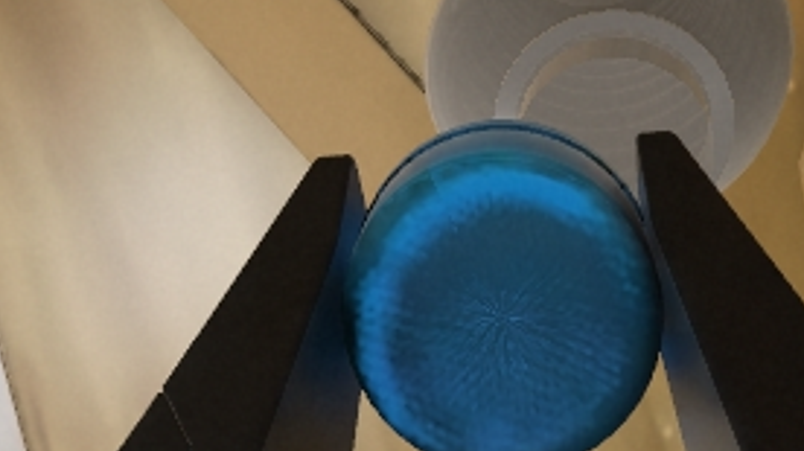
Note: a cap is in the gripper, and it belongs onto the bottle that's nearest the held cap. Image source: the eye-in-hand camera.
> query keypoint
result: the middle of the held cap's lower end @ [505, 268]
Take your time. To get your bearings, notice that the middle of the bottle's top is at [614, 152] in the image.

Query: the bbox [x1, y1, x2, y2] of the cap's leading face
[357, 119, 654, 416]
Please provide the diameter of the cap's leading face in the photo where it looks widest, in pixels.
302 px
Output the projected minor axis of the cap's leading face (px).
291 px
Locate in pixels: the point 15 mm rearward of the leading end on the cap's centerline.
[502, 313]
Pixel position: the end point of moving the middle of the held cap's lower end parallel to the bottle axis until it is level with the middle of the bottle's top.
[508, 158]
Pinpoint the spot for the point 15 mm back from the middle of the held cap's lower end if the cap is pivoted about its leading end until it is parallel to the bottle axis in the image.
[503, 338]
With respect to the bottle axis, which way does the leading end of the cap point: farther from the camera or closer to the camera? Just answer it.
farther
